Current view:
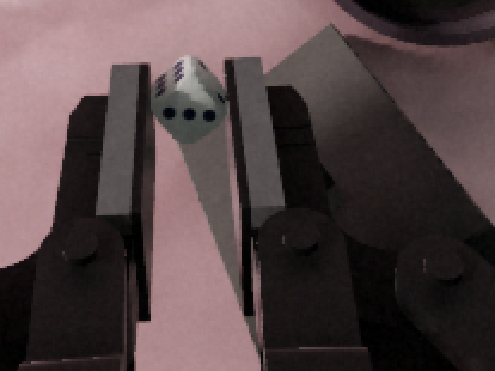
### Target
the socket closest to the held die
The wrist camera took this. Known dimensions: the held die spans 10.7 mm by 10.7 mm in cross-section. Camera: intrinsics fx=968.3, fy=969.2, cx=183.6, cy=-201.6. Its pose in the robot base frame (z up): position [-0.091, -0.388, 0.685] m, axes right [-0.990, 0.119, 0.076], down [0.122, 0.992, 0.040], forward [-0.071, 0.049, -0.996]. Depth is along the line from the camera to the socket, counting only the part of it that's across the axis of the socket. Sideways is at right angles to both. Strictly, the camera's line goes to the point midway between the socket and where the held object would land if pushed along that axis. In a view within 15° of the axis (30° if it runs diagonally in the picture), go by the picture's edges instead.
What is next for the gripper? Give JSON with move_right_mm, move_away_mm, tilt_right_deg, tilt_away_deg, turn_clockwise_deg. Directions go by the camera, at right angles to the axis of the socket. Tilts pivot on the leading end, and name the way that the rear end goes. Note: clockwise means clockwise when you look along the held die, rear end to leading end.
{"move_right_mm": 4.7, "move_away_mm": 1.0, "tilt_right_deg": 1, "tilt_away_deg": -11, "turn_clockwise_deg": -7}

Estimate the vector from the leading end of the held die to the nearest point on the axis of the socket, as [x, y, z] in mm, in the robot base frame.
[-3.7, -2.7, -1.6]

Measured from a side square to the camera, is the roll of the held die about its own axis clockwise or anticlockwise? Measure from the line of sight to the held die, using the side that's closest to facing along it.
Clockwise

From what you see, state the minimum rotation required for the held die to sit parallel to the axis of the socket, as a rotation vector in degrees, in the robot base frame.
[-9, -6, -3]

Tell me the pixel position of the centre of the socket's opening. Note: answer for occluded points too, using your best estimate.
[308, 200]

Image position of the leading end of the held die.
[207, 120]

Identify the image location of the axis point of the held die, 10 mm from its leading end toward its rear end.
[172, 81]

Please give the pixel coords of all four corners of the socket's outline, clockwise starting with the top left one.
[273, 199], [322, 161], [345, 201], [294, 241]

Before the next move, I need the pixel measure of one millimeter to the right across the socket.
5.3

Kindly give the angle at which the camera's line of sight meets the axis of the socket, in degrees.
48.4 degrees

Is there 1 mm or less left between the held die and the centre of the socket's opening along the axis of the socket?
No

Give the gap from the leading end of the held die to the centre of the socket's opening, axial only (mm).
30 mm

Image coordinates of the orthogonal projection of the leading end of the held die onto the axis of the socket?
[224, 100]

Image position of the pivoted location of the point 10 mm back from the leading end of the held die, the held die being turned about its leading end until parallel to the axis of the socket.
[176, 84]

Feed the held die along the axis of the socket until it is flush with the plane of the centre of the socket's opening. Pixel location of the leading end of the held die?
[293, 220]
